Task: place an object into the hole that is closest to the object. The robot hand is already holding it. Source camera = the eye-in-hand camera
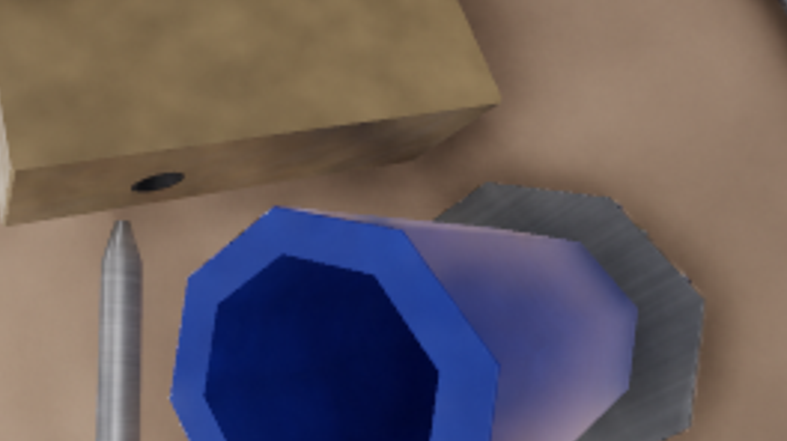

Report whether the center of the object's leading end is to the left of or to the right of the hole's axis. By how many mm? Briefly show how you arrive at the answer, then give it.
Leading end at [122, 221], hole at [157, 182]
Gap along the axis ≈ 3.1 mm
Pushed straight in, it lands at [118, 204]
Its miss has a component of 43.4 px left
Scale that way ≈ 5.98 px/mm
Offset = 43.4 / 5.98 = 7.3 mm
=> Left, 7.3 mm

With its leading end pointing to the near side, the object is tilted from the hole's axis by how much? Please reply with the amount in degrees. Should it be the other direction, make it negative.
+2

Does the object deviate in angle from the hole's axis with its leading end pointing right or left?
Right

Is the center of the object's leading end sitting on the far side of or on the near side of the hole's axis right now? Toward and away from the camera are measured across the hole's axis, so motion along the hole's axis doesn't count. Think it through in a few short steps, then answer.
Leading end at [122, 221], hole at [157, 182]
Gap along the axis ≈ 3.1 mm
Pushed straight in, it lands at [118, 204]
Its miss has a component of 11.9 px to the far side
Scale that way ≈ 1.64 px/mm
Offset = 11.9 / 1.64 = 7.3 mm
=> Far side
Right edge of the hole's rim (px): [180, 177]
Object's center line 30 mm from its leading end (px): [118, 410]
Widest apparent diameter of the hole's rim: 46 px
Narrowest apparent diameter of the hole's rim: 13 px
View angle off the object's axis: 79°
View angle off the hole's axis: 74°
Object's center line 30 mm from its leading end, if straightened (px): [163, 405]
